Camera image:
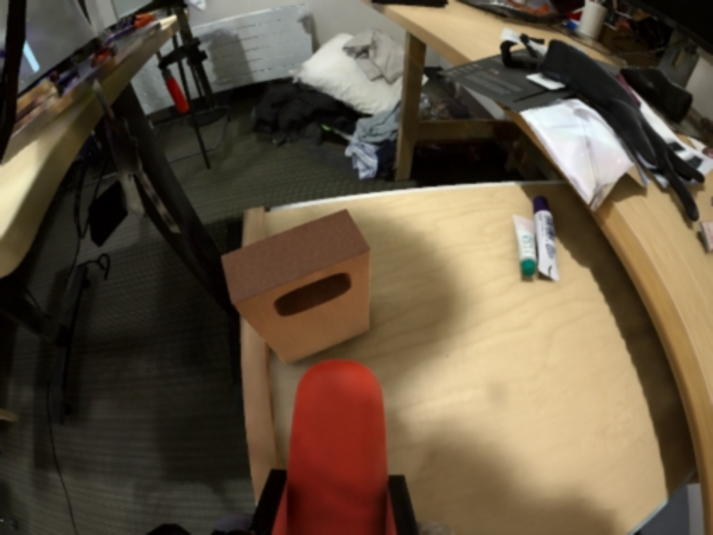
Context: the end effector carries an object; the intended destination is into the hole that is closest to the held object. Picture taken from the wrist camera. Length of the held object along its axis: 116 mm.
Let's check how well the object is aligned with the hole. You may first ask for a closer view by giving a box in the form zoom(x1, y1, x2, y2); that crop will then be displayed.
zoom(190, 175, 550, 535)
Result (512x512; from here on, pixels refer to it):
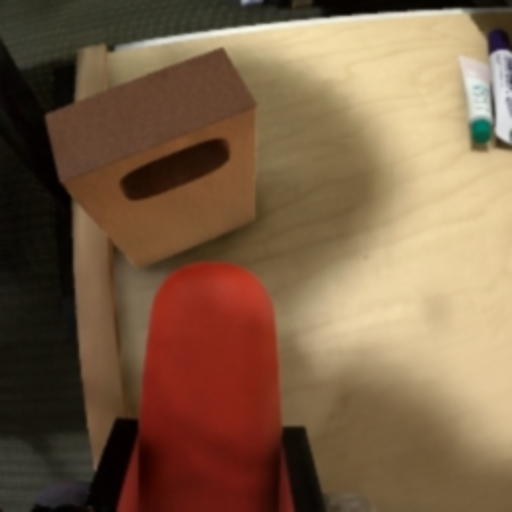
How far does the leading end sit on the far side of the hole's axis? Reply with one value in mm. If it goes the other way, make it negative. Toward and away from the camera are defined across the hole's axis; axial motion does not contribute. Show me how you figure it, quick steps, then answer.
Leading end at (215, 263), hole at (176, 170)
Gap along the axis ≈ 29.8 mm
Pushed straight in, it lands at (177, 177)
Its miss has a component of 6.9 px to the far side
Scale that way ≈ 1.51 px/mm
Offset = 6.9 / 1.51 = 4.6 mm
Final answer: 4.6
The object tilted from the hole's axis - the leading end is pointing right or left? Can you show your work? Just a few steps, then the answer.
Leading end at (215, 263)
50 mm back along its center line: (210, 434)
If it were straight, that would be at (291, 423)
The difference has a component of 80.7 px left
At about 3.69 px/mm, that's 80.7 / 3.69 = 21.9 mm
Its tail end leans asin(21.9 / 50) = 26° that way, so its leading end points right
Final answer: right
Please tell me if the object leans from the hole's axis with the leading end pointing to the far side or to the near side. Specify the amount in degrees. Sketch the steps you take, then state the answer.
If it were straight, the object would be seen about 75° from end-on
It's seen about 84° from end-on
Its tail end leans 84 - 75 = 9° to the far side, so its leading end points to the near side
Final answer: 9 degrees to the near side
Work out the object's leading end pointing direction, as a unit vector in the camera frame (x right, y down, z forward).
[0.02, -0.92, 0.40]
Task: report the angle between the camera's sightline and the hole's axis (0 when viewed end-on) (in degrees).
62
